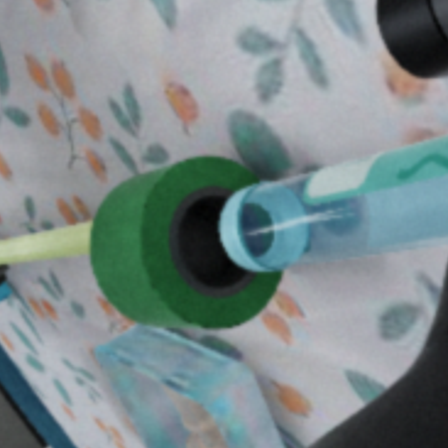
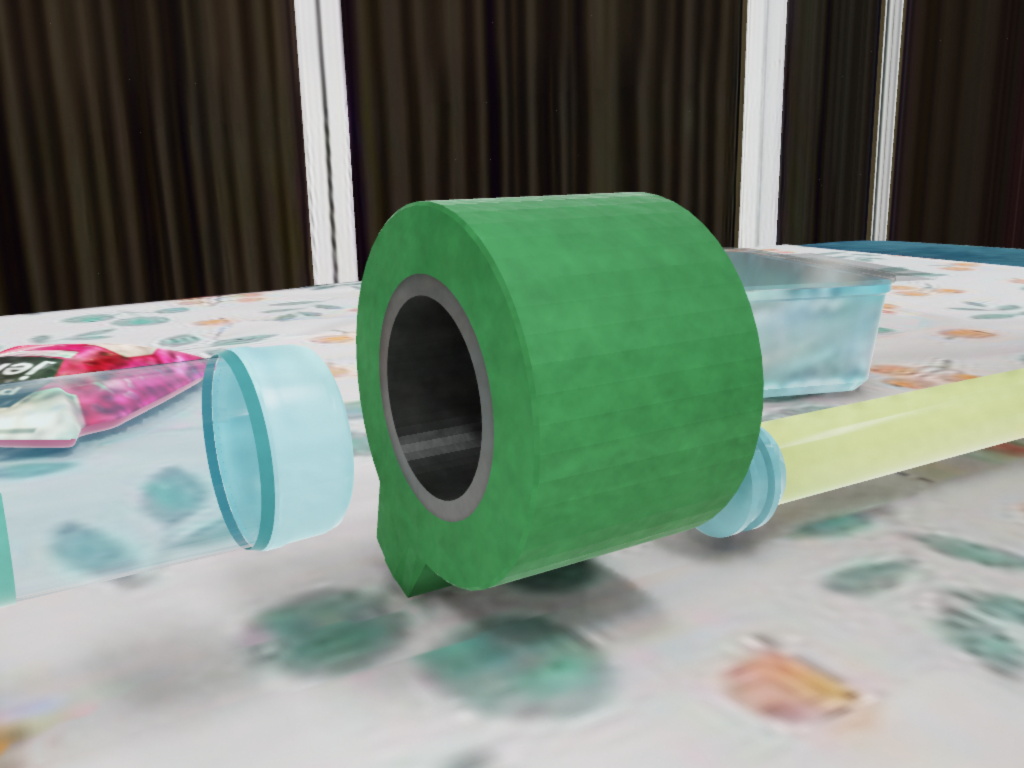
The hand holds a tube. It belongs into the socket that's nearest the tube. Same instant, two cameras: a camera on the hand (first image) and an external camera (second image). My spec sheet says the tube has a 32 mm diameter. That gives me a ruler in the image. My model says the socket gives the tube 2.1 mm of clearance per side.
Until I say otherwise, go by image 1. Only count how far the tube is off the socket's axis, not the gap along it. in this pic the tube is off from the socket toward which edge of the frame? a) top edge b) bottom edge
a
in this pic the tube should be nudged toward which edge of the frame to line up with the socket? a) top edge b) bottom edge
b
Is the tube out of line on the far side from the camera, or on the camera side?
On the far side from the camera, 2 mm.
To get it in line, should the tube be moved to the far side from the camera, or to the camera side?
To the camera side, 2 mm.
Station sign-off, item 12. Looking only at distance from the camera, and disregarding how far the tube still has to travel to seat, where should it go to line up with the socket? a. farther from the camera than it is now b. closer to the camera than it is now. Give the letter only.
b
